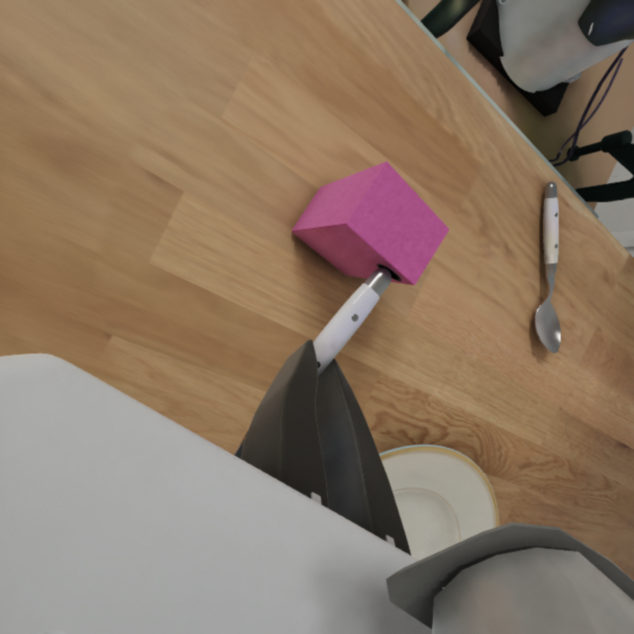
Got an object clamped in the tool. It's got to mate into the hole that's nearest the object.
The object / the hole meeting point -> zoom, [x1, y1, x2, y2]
[310, 240, 450, 380]
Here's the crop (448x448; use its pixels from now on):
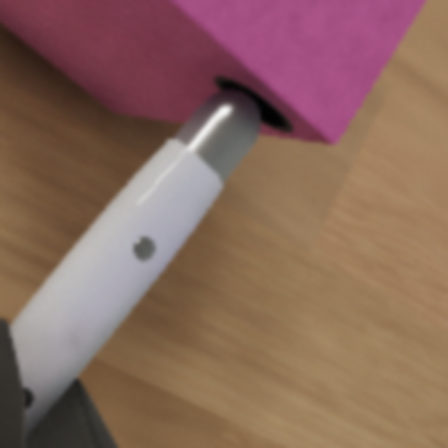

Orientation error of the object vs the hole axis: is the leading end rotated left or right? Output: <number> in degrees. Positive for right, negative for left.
+7

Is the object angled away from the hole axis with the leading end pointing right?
yes

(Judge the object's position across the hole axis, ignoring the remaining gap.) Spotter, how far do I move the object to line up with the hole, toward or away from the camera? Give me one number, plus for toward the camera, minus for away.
-7.1 mm

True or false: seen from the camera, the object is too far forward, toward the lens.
True

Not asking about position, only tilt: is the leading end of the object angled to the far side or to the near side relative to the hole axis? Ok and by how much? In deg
far side, 2°
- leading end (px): (249, 97)
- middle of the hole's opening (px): (253, 104)
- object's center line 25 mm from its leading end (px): (161, 205)
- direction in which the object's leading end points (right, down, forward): [0.63, -0.77, 0.10]
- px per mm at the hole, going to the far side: 1.6
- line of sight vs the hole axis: 73°
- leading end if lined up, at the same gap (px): (249, 111)
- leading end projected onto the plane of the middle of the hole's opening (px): (253, 91)
